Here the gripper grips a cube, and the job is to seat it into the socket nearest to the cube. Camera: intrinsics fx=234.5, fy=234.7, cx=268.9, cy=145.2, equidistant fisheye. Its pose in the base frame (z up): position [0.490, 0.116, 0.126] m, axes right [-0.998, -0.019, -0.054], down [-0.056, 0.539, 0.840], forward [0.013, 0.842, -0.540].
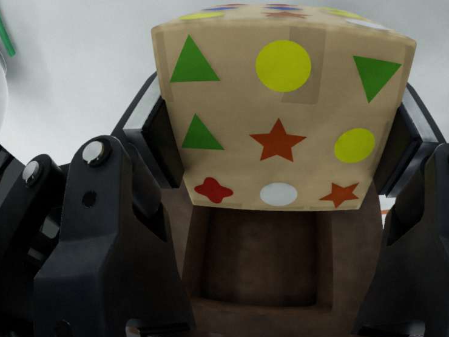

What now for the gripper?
Tilt the cube's rear end 19.7° to the near side, pivoting on its leading end. Move the cube 5.5 mm left and 30.1 mm to the near side. Then guide it straight in.

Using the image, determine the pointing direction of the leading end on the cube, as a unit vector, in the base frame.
[-0.01, 0.94, 0.34]

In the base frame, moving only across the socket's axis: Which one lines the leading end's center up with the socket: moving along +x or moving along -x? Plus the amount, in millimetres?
4.8 mm +x

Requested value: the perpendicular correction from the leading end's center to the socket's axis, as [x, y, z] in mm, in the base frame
[4.8, 0.0, 30.2]

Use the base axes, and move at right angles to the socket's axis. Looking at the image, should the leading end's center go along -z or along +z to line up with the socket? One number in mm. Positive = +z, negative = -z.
30.2

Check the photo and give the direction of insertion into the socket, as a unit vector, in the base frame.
[0.00, 1.00, 0.00]

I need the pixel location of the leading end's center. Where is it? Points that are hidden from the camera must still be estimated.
(276, 158)

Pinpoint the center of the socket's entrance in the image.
(259, 241)

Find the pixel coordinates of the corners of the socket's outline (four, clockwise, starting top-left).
(198, 172), (328, 178), (332, 313), (179, 303)

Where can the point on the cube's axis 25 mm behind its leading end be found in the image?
(279, 100)

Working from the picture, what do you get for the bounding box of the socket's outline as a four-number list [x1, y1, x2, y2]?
[179, 172, 332, 313]

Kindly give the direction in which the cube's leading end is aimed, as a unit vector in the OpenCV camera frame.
[-0.03, 0.79, 0.61]

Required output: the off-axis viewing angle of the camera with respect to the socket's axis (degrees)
9.2

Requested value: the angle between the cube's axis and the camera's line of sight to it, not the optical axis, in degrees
49.4

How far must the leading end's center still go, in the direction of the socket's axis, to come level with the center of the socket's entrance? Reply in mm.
Hard to tell from nearly end-on: probably 8 to 19 mm. A side view would help.

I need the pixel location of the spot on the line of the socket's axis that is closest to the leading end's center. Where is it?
(258, 234)

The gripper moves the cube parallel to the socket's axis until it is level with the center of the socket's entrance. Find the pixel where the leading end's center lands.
(274, 175)
